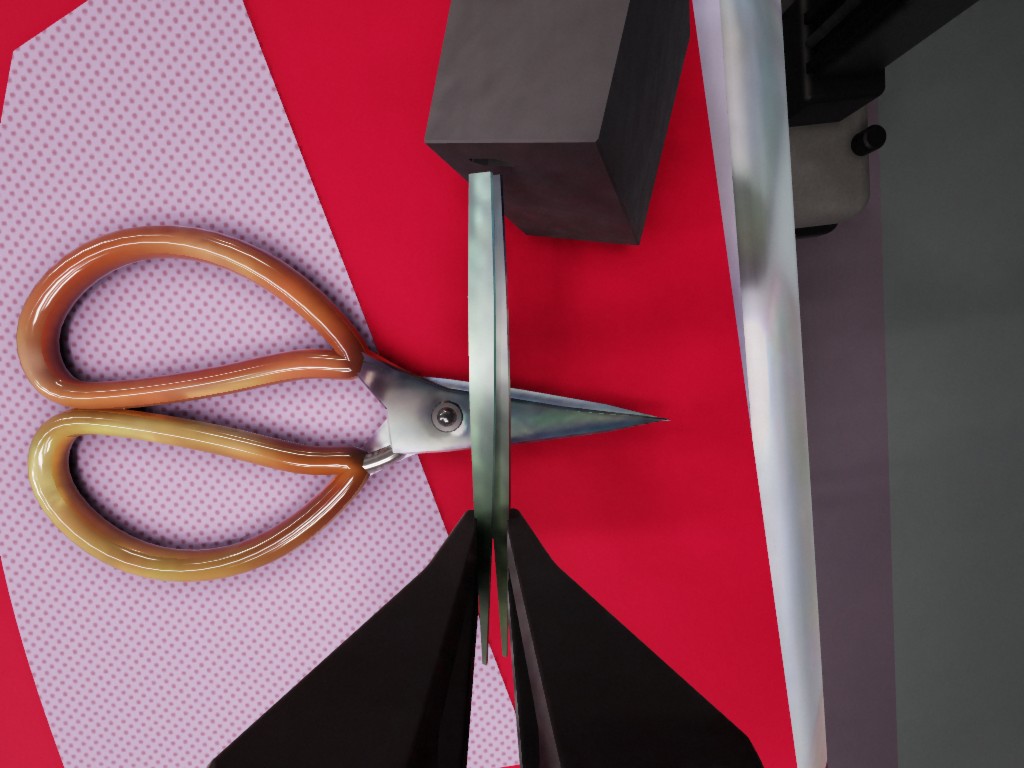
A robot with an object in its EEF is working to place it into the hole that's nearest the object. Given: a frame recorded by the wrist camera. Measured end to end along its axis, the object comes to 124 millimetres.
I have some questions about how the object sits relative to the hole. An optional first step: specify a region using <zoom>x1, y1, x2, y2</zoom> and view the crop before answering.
<zoom>280, 90, 570, 380</zoom>
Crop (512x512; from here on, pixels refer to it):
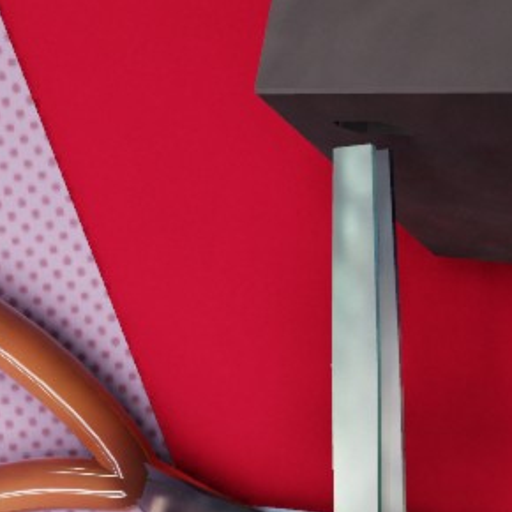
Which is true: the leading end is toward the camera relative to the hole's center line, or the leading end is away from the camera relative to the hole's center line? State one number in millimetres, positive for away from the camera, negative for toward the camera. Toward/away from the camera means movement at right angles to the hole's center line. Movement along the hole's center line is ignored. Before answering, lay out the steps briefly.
Leading end at (362, 146), hole at (372, 128)
Gap along the axis ≈ 6.0 mm
Pushed straight in, it lands at (373, 93)
Its miss has a component of 33.4 px toward the camera
Scale that way ≈ 3.71 px/mm
Offset = 33.4 / 3.71 = 9.0 mm
=> -9.0
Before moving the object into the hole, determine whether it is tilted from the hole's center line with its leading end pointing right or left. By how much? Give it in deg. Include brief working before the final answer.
Leading end at (362, 146)
30 mm back along its center line: (367, 409)
If it were straight, that would be at (309, 403)
The difference has a component of 59.4 px right
At about 8.27 px/mm, that's 59.4 / 8.27 = 7.2 mm
Its rear end leans asin(7.2 / 30) = 14° that way, so its leading end points left
=> left, 14°
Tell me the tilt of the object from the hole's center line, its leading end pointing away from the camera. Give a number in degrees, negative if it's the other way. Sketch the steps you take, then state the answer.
If it were straight, the object would be seen about 69° from end-on
It's seen about 77° from end-on
Its rear end leans 77 - 69 = 8° away from the camera, so its leading end points toward the camera
=> -8
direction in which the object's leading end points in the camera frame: [-0.01, -0.97, -0.24]
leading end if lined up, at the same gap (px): (362, 175)
